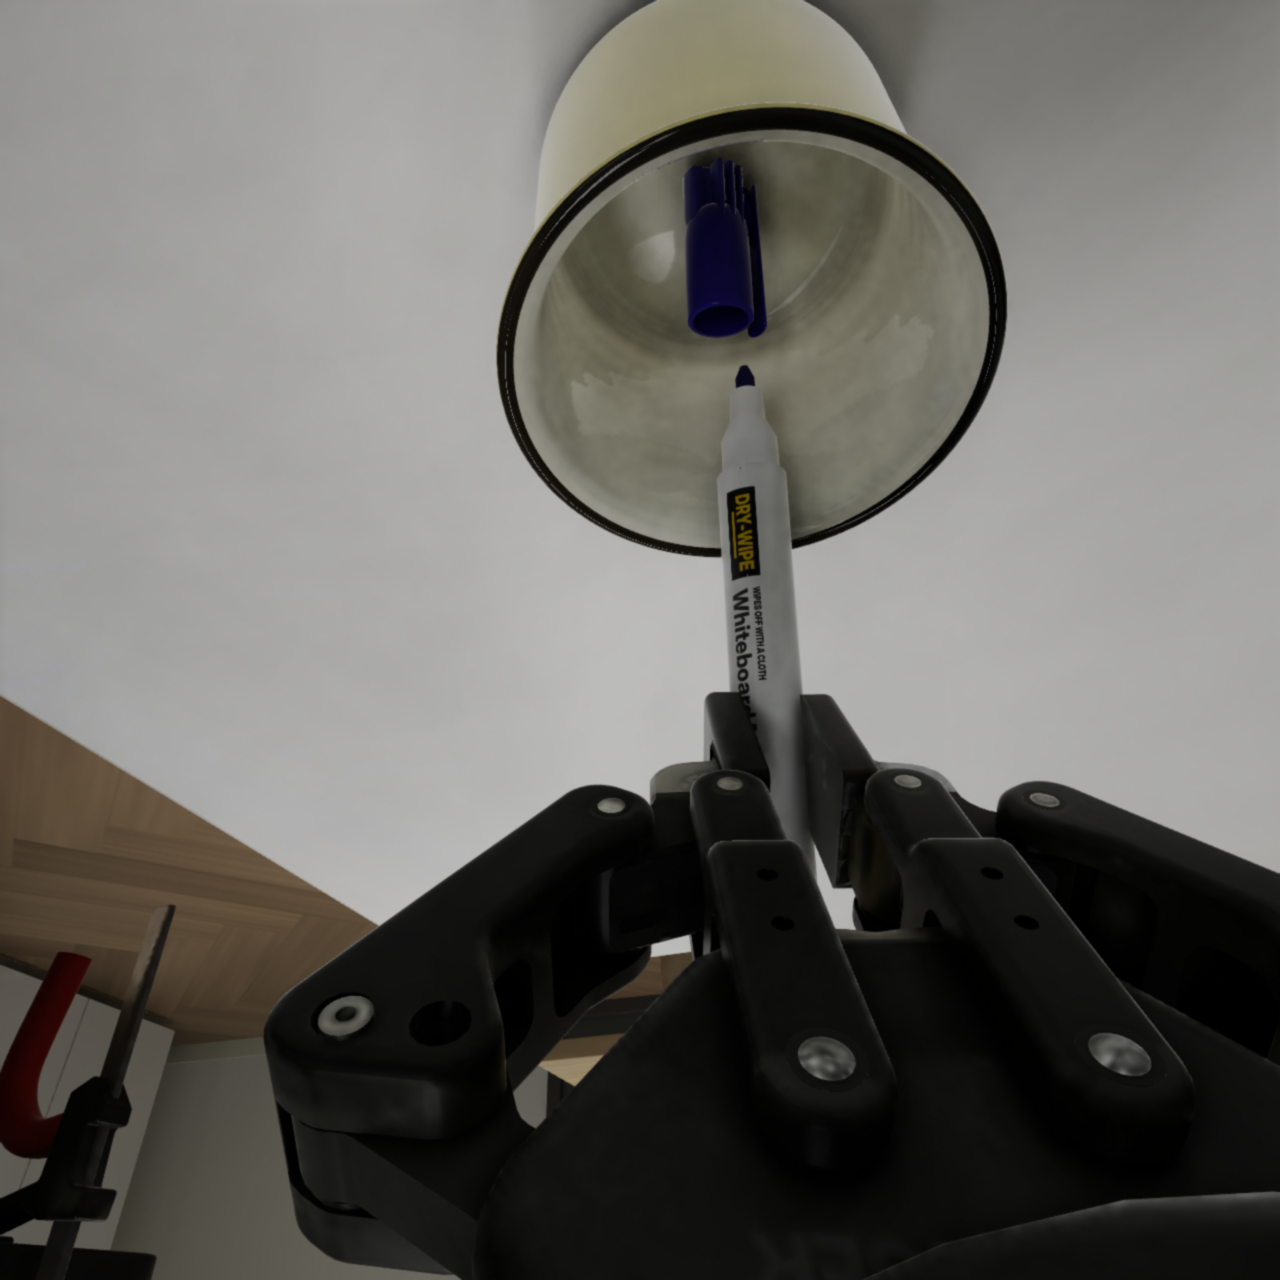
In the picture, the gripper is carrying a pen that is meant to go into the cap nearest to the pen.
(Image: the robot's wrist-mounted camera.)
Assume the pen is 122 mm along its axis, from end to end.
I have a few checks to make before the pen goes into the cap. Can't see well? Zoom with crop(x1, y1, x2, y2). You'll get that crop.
crop(630, 190, 910, 470)
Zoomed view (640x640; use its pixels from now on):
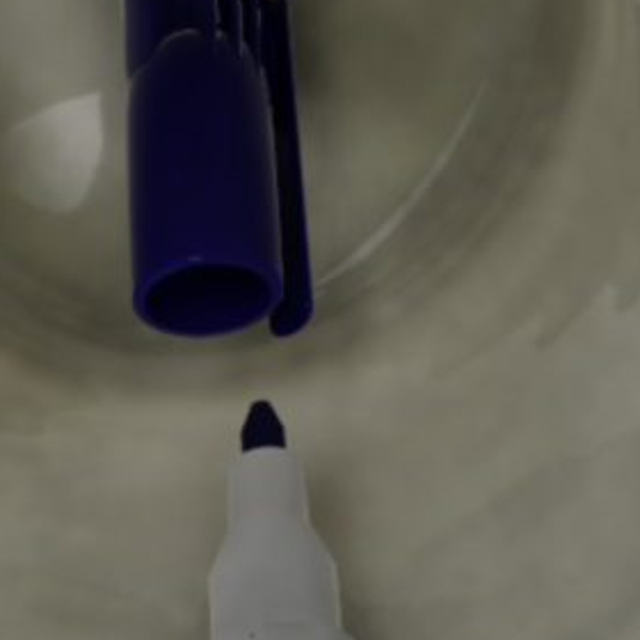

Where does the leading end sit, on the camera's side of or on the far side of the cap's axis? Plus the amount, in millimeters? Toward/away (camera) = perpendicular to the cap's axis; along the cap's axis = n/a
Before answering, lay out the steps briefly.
Leading end at [260, 401], cap at [207, 299]
Gap along the axis ≈ 13.1 mm
Pushed straight in, it lands at [253, 281]
Its miss has a component of 12.8 px towards the camera
Scale that way ≈ 5.21 px/mm
Offset = 12.8 / 5.21 = 2.5 mm
Answer: Camera's side, 2.5 mm

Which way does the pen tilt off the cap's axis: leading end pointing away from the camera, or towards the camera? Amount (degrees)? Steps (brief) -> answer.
Leading end at [260, 401]
20 mm back along its center line: [272, 579]
If it were straight, that would be at [271, 590]
The difference has a component of 9.0 px towards the camera
At about 3.91 px/mm, that's 9.0 / 3.91 = 2.3 mm
Its rear end leans asin(2.3 / 20) = 7° that way, so its leading end points away from the camera
Answer: Away, 7°

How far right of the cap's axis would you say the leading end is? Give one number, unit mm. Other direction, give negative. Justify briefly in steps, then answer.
Leading end at [260, 401], cap at [207, 299]
Gap along the axis ≈ 13.1 mm
Pushed straight in, it lands at [253, 281]
Its miss has a component of 47.1 px right
Scale that way ≈ 9.83 px/mm
Offset = 47.1 / 9.83 = 4.8 mm
Answer: 4.8

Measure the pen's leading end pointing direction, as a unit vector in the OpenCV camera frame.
[-0.02, -0.96, 0.28]

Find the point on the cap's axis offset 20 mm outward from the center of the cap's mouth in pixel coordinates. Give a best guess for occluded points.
[216, 480]

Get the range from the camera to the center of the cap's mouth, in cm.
21.4 cm

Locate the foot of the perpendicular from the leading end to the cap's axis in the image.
[213, 417]
